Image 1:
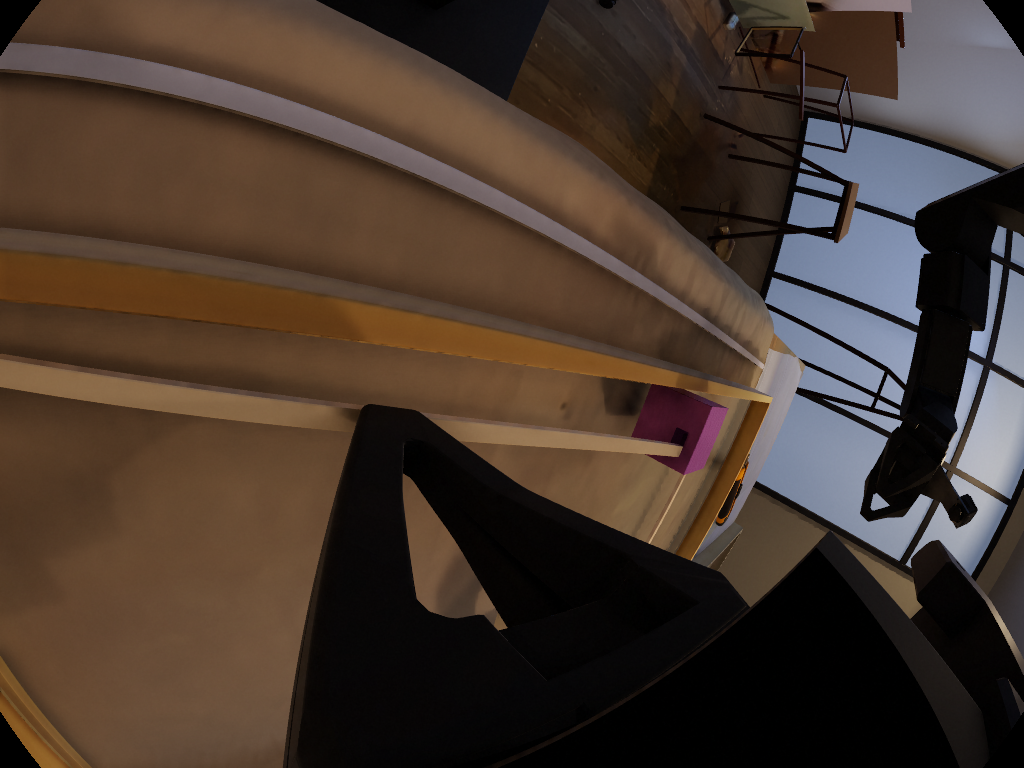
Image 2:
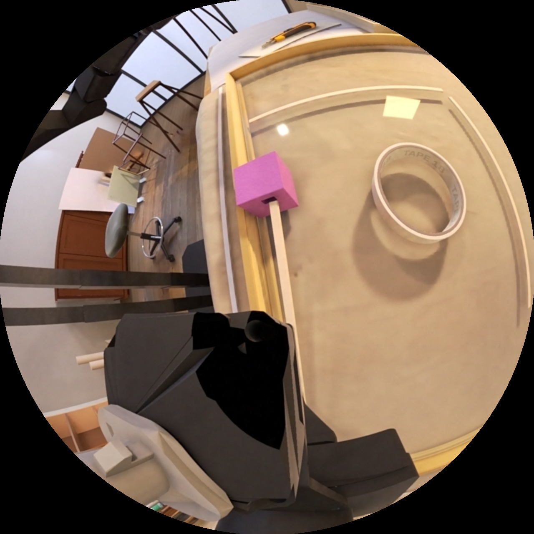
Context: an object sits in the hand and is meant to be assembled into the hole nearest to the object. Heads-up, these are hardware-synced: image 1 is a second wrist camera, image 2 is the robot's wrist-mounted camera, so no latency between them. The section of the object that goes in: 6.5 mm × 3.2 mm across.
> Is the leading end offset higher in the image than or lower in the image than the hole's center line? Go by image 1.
lower
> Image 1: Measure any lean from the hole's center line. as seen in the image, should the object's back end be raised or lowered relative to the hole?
it should be lowered.
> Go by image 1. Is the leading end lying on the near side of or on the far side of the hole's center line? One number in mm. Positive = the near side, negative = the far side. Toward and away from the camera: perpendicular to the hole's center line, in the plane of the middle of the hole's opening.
0.7
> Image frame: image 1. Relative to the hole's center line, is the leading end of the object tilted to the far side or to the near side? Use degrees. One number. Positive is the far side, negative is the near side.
-4
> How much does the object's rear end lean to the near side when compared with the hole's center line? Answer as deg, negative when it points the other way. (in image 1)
-4
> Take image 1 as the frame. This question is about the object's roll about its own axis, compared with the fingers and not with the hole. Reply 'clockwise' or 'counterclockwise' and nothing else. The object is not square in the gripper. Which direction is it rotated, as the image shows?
counterclockwise
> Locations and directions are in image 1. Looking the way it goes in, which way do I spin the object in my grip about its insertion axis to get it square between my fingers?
Clockwise
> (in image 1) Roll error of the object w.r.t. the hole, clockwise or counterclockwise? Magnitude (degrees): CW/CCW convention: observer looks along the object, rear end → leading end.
counterclockwise, 1 degree
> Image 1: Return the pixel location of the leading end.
(678, 450)
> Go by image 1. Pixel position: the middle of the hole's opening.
(678, 439)
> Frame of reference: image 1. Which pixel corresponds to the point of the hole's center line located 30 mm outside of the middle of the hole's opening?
(655, 442)
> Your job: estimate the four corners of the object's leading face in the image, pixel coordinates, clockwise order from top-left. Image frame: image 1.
(678, 443), (683, 446), (678, 457), (673, 454)
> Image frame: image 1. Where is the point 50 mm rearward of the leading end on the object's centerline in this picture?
(624, 448)
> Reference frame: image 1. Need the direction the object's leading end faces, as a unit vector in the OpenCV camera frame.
[0.75, 0.15, 0.65]
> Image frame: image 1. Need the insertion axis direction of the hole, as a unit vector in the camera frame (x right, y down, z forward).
[0.69, 0.08, 0.72]
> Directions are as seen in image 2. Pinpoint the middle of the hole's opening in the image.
(269, 200)
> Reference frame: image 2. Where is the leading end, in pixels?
(273, 202)
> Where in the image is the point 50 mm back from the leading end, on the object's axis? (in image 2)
(286, 272)
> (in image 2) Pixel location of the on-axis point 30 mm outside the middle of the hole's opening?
(275, 238)
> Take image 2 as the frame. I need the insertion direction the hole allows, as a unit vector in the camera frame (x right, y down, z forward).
[-0.15, -0.98, 0.12]
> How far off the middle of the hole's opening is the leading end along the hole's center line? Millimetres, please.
4.2 mm
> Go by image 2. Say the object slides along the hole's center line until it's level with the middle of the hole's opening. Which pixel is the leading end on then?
(272, 196)
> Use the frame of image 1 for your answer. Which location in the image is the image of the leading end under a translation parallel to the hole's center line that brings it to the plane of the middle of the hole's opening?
(681, 450)
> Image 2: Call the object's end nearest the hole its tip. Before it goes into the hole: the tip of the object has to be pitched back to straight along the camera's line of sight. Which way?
Away from the lens
